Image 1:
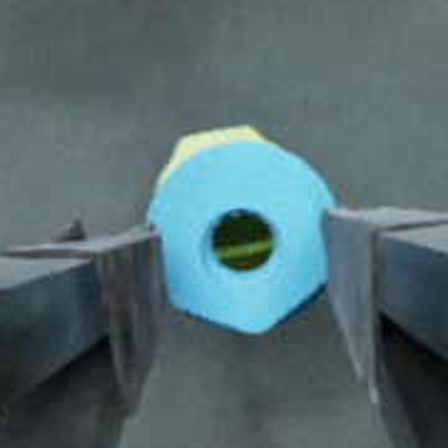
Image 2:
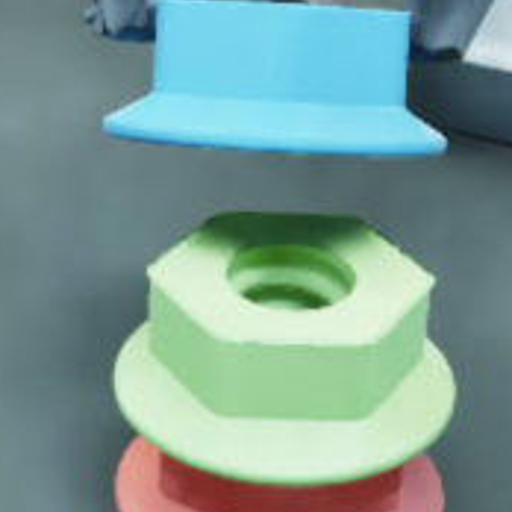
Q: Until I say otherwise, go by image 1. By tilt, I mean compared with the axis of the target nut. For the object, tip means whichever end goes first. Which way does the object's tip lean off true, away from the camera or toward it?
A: Away
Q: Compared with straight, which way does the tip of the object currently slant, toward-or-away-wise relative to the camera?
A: Away from the camera
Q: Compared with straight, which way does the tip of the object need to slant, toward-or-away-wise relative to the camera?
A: Toward the camera
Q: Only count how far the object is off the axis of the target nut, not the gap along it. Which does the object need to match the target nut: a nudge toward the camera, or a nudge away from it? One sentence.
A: It needs a nudge away from the camera.
